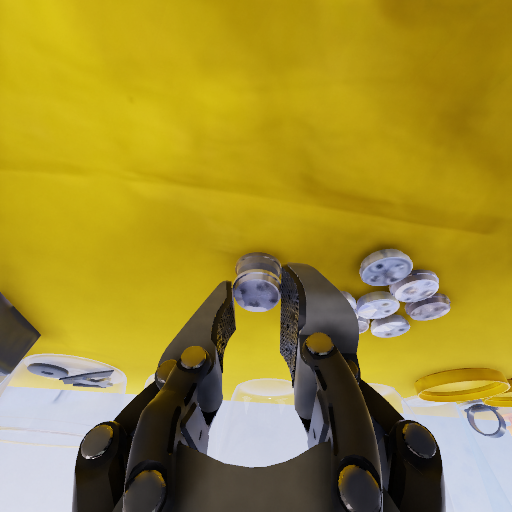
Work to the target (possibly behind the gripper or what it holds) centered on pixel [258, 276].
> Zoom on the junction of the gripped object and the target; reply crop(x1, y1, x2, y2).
crop(220, 250, 320, 350)
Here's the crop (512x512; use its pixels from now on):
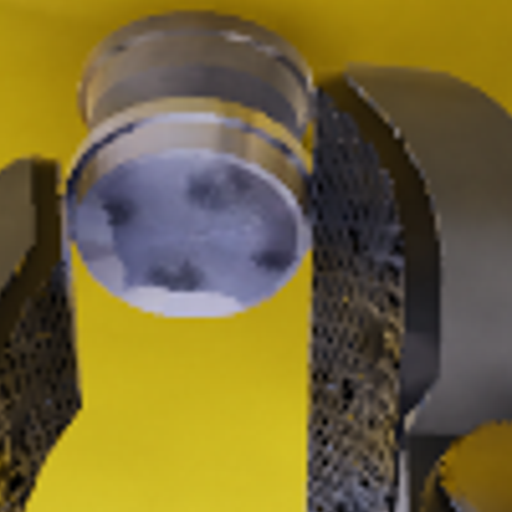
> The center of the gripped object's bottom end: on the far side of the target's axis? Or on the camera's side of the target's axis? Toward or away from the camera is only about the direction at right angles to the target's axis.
camera's side
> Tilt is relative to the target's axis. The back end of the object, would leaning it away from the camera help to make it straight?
Yes
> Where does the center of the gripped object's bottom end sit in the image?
(192,192)
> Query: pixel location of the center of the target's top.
(194,133)
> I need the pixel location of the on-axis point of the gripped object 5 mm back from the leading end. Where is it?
(190,227)
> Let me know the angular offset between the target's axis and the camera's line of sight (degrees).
52
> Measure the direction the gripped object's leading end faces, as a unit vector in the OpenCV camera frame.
[0.04, -0.58, 0.82]
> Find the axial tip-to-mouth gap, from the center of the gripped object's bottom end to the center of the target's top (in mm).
9.0
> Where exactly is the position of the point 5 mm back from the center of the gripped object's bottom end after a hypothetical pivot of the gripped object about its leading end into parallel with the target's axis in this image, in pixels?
(191,234)
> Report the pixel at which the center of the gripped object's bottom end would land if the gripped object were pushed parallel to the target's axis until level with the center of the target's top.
(194,123)
